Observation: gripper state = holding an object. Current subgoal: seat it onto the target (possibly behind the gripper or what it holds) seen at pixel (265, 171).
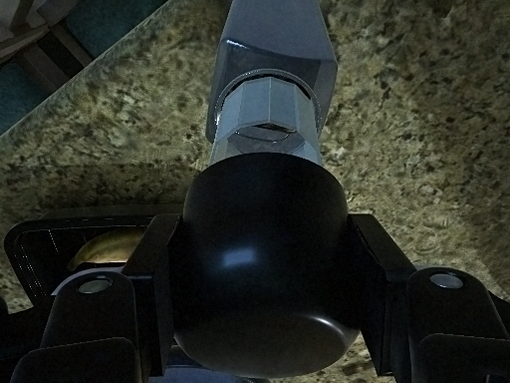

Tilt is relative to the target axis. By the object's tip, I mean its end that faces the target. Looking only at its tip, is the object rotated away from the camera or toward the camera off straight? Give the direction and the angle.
Toward the camera, 12.3°

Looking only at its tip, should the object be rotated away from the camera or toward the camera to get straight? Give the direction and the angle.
Away from the camera, 12.3°

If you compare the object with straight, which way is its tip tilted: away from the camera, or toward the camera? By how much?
Toward the camera, 12.3 degrees

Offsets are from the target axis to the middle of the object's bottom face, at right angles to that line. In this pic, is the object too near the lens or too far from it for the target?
Too near
